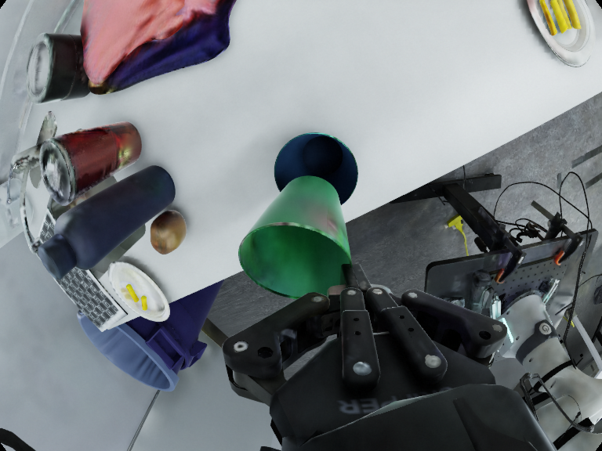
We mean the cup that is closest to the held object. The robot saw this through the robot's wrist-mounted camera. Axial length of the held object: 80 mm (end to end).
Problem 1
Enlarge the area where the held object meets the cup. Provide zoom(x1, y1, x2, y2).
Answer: zoom(210, 90, 420, 300)
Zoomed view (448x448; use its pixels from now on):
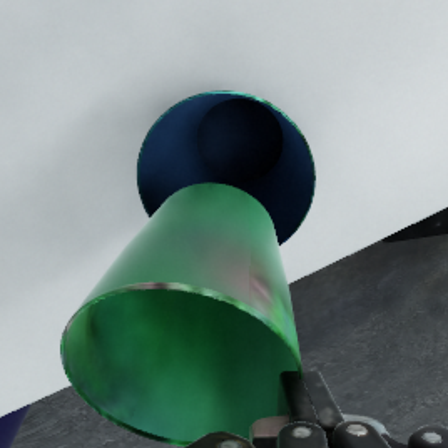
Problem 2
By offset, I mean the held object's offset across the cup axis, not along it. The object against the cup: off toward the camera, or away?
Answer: away
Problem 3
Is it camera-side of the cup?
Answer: No.
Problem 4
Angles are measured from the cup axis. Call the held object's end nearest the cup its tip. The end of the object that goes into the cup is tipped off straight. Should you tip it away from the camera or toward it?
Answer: away
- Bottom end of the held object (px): [214, 235]
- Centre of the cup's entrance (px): [224, 180]
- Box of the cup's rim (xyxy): [139, 93, 313, 259]
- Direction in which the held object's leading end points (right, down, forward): [0.16, -0.65, 0.74]
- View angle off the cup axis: 18°
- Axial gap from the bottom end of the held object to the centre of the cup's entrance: 15.0 mm
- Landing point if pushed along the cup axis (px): [218, 222]
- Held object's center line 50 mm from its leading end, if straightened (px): [197, 292]
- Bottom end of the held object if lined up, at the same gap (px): [221, 191]
